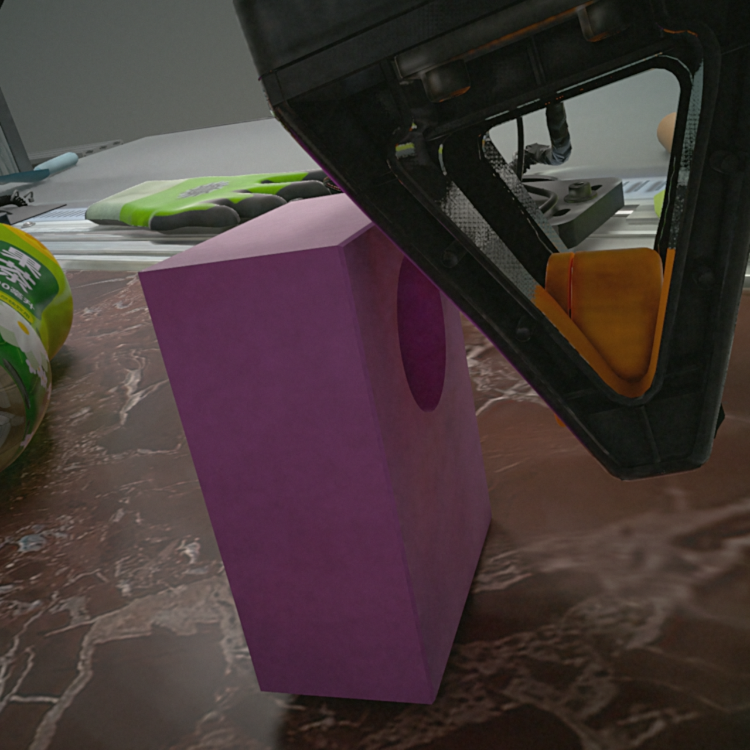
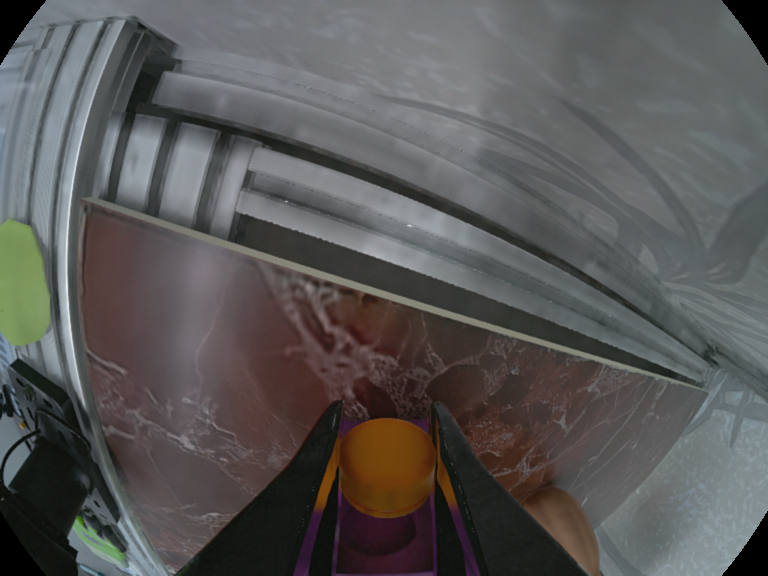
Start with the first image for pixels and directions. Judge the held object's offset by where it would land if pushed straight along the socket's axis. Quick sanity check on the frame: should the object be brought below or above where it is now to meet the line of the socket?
Above
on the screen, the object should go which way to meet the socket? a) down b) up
b
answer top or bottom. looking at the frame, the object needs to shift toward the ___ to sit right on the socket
top
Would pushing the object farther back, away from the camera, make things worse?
No
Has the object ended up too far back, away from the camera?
No
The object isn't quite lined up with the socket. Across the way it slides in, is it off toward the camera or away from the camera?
toward
